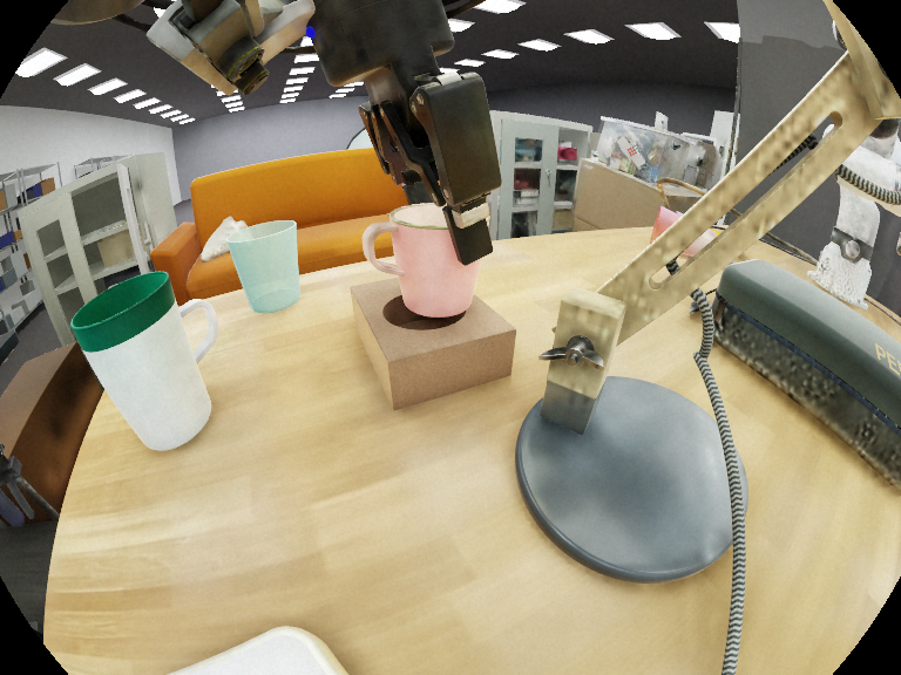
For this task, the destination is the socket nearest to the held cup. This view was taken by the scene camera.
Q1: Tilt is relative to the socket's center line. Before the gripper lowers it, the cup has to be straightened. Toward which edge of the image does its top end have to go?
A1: Left
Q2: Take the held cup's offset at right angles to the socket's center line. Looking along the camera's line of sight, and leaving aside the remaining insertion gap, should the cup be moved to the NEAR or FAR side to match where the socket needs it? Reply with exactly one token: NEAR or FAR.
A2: NEAR
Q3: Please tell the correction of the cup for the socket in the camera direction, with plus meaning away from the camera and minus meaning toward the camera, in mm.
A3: -7.4 mm
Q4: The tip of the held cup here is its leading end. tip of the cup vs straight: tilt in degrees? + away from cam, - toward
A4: +2°
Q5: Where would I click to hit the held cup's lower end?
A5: (437, 301)
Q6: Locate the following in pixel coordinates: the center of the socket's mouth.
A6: (424, 308)
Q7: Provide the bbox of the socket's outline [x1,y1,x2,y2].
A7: [382, 291, 466, 330]
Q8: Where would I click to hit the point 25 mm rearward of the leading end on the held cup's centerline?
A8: (438, 270)
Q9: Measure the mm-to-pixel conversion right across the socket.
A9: 1.4
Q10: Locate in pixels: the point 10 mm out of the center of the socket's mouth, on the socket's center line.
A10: (423, 295)
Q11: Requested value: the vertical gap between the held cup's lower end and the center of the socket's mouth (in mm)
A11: 1.7
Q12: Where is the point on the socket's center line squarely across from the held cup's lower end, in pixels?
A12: (424, 306)
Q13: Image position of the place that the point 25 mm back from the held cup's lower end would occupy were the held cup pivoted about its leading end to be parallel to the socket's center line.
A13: (436, 269)
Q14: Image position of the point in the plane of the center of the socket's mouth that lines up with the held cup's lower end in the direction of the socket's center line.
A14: (437, 303)
